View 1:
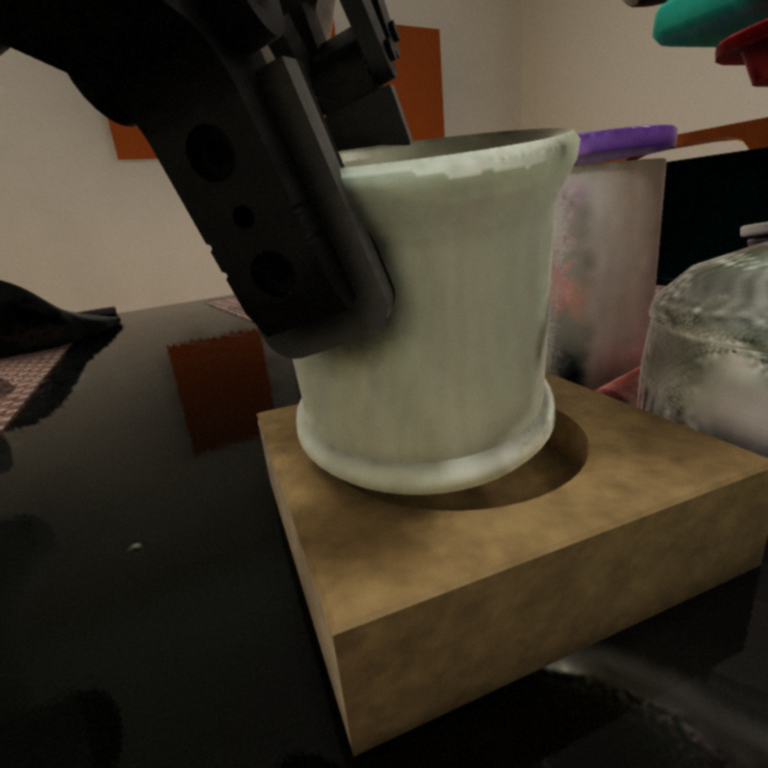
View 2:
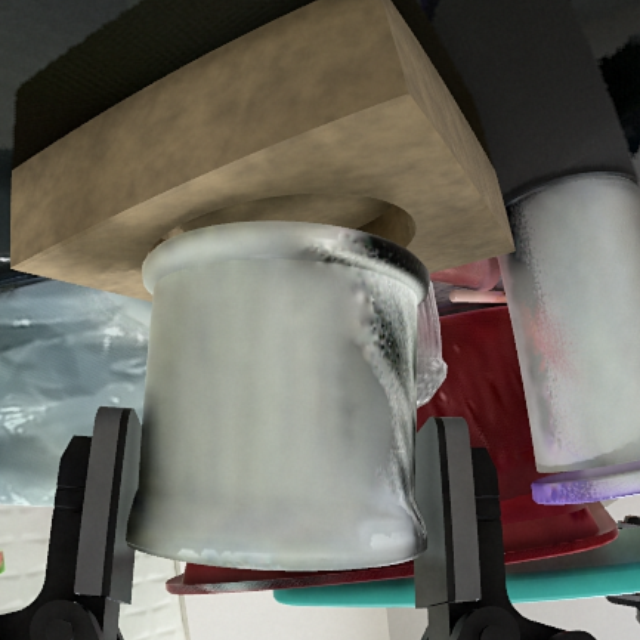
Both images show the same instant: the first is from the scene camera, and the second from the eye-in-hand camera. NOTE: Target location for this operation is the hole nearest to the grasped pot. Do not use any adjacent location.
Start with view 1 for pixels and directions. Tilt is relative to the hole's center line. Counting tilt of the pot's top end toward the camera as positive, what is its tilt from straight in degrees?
10°

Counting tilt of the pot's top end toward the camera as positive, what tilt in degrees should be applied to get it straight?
-10°

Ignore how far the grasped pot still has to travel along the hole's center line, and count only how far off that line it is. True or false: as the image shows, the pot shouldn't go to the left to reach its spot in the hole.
True

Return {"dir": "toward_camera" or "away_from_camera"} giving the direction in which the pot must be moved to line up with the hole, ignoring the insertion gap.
{"dir": "toward_camera"}

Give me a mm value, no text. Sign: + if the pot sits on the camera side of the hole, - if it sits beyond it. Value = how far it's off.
-0.6
